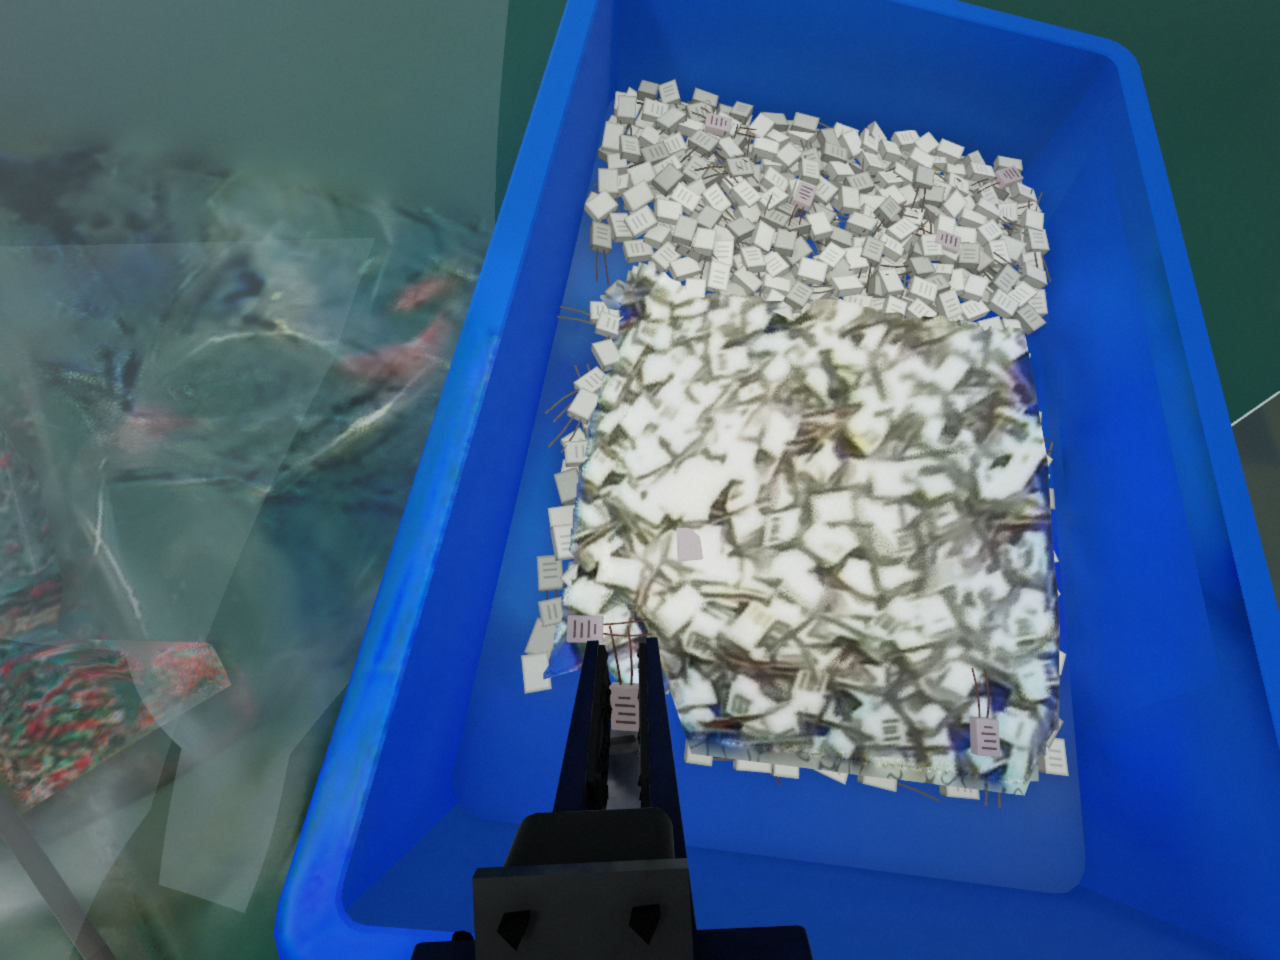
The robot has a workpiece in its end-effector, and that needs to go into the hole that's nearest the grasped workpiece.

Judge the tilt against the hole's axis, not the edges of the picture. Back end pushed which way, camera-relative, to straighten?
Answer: Away from the camera.

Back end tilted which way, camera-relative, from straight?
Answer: Toward the camera.

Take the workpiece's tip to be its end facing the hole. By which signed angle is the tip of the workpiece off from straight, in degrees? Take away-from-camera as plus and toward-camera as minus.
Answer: +10°

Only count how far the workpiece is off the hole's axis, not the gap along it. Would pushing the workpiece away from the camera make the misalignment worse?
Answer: Yes

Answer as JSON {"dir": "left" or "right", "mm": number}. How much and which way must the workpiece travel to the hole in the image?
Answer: {"dir": "left", "mm": 4}

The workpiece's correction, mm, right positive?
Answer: -4 mm

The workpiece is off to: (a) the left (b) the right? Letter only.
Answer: b

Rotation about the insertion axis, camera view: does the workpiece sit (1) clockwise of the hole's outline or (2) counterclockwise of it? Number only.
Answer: 1

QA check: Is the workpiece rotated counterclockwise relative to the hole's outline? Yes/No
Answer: No

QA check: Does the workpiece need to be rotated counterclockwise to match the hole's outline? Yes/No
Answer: Yes

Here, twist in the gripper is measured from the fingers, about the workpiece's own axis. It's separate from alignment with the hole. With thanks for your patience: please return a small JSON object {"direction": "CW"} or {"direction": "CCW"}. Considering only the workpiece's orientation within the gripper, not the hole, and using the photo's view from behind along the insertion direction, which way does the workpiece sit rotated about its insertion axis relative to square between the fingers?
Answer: {"direction": "CW"}

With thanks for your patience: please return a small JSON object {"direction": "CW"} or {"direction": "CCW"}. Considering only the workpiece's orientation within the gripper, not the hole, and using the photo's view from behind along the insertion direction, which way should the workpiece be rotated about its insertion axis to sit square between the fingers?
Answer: {"direction": "CCW"}
